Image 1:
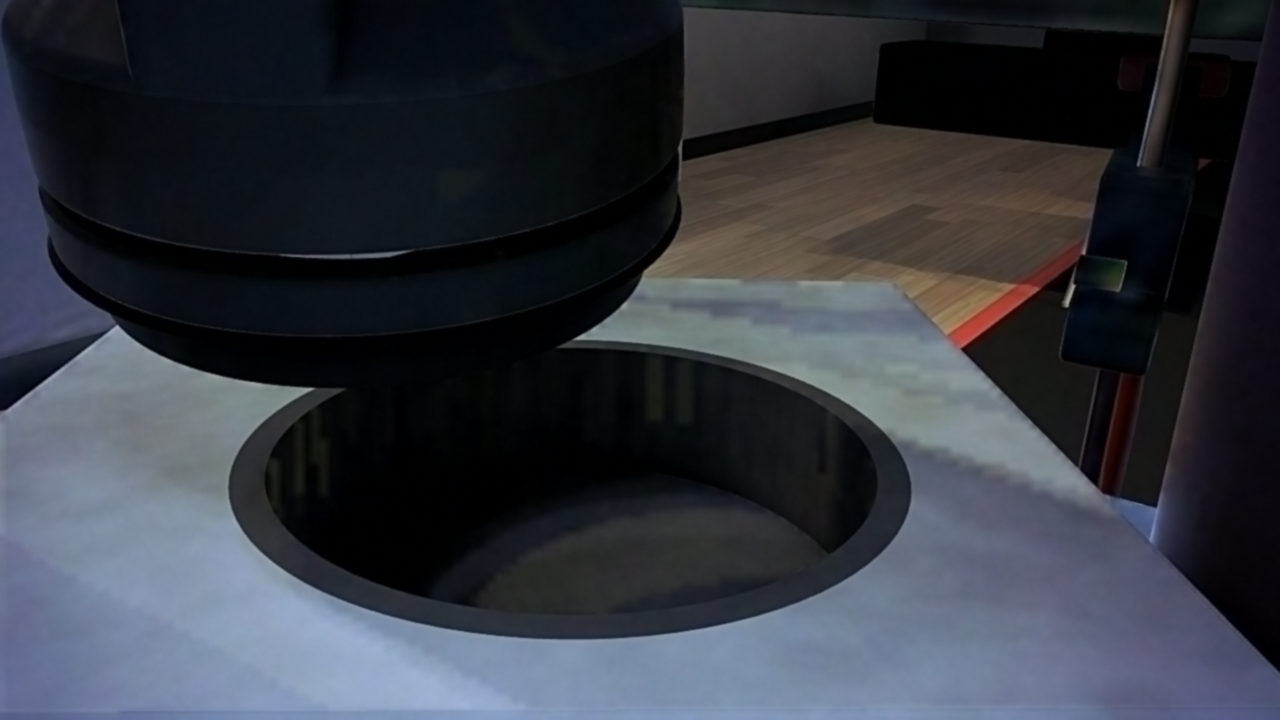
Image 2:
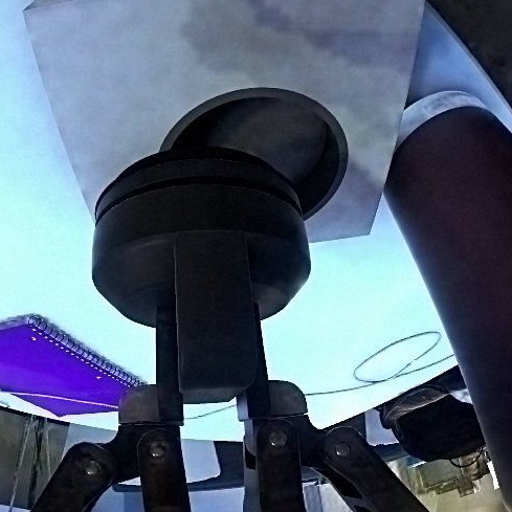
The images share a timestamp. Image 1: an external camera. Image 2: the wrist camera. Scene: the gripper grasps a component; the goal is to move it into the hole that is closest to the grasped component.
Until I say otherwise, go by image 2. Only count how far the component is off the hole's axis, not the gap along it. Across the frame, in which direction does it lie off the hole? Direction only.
left

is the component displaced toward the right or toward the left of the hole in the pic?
toward the left

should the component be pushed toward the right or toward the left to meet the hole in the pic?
toward the right

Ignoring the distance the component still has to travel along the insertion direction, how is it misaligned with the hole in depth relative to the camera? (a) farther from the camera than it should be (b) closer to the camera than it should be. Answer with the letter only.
b

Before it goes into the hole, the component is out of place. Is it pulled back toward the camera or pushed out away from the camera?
Pulled back

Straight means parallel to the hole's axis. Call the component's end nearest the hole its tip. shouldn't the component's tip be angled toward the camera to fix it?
no
